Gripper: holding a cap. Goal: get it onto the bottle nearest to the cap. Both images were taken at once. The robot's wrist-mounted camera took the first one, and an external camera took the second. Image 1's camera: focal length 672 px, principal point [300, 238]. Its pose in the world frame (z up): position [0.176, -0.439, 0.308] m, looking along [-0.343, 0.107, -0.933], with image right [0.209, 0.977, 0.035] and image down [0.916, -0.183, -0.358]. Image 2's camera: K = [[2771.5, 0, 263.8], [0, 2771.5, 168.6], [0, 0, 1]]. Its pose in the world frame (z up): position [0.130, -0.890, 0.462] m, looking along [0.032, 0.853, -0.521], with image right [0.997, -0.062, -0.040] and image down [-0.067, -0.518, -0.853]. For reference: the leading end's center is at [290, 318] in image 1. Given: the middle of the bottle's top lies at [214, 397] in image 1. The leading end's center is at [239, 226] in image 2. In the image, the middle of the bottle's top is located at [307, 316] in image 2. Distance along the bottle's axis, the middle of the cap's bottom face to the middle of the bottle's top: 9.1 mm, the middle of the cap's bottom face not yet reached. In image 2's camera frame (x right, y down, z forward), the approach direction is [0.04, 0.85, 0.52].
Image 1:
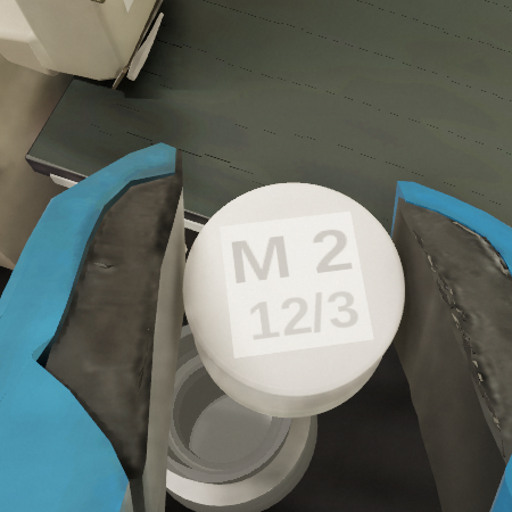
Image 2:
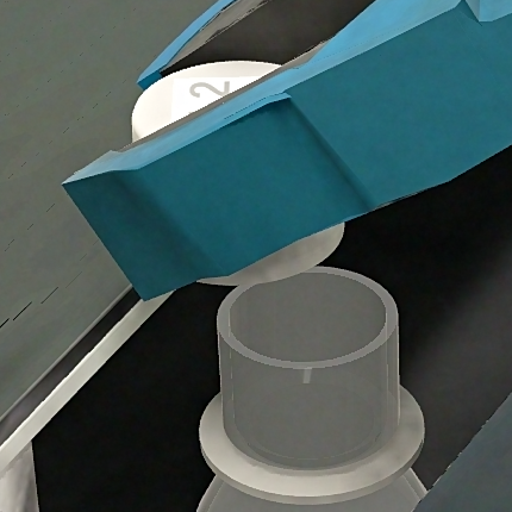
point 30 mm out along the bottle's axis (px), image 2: [302, 184]
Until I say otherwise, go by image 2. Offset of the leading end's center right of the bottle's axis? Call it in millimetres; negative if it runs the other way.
-12.4
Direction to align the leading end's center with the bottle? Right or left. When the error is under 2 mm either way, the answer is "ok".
right
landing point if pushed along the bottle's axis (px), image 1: [290, 328]
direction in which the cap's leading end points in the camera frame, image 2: [0.03, 0.85, 0.52]
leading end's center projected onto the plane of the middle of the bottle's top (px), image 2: [241, 265]
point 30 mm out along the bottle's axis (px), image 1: [200, 373]
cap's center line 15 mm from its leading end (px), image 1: [292, 299]
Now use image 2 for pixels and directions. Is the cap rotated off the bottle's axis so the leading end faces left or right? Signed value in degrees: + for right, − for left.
-1
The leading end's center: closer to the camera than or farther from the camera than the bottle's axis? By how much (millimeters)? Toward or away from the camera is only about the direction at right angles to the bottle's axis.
18.8 mm farther
